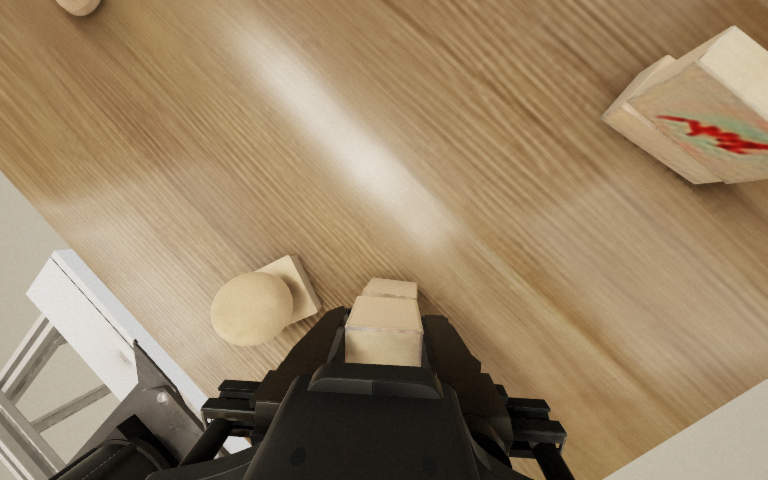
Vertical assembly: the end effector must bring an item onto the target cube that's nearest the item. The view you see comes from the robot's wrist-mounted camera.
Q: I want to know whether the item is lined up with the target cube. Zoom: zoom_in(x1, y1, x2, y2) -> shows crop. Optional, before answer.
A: zoom_in(320, 250, 460, 390)
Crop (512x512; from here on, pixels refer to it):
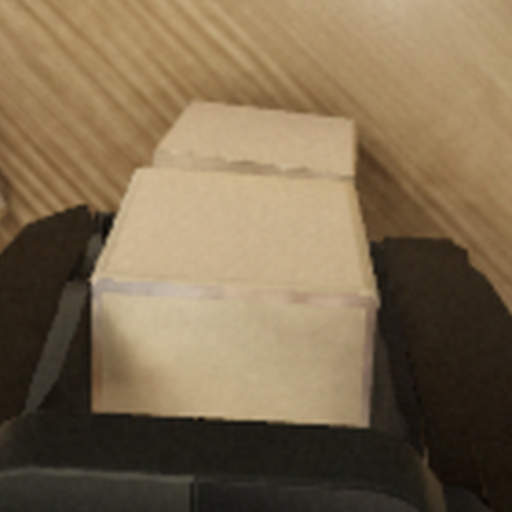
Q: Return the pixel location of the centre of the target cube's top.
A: (244, 256)
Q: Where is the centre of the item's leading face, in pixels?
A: (241, 275)
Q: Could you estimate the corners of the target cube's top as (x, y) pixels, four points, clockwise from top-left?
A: (151, 149), (357, 174), (339, 364), (138, 332)
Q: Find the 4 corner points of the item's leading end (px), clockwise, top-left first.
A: (135, 164), (361, 181), (344, 382), (127, 364)
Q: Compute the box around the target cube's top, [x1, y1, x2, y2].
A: [138, 149, 357, 364]
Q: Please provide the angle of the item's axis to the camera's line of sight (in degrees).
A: 29.6°
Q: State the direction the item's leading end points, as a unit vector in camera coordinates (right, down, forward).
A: [0.05, -0.15, 0.99]
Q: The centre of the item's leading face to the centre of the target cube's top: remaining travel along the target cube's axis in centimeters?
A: 0.54 cm
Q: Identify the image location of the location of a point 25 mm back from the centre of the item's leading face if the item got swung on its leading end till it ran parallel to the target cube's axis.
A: (211, 378)
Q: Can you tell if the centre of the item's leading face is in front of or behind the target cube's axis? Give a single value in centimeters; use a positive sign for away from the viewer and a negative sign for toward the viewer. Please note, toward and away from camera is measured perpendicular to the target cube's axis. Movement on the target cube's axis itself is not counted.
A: +0.04
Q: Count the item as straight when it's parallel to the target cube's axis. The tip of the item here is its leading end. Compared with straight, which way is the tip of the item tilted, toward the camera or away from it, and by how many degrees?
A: Toward the camera, 2.1°
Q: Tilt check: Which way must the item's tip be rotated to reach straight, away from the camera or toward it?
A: The tip must be rotated 2.1° away from the camera.
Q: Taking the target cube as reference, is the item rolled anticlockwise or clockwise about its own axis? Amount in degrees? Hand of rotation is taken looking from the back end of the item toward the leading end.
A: Anticlockwise, 1.0°
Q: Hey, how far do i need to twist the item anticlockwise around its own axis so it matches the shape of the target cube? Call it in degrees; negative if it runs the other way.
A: -1.0
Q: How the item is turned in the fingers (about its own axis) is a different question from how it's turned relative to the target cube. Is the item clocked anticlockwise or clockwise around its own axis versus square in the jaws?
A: Clockwise
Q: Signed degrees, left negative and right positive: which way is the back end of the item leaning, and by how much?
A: +6.2°
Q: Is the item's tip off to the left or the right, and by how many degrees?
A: The left, 6.2°
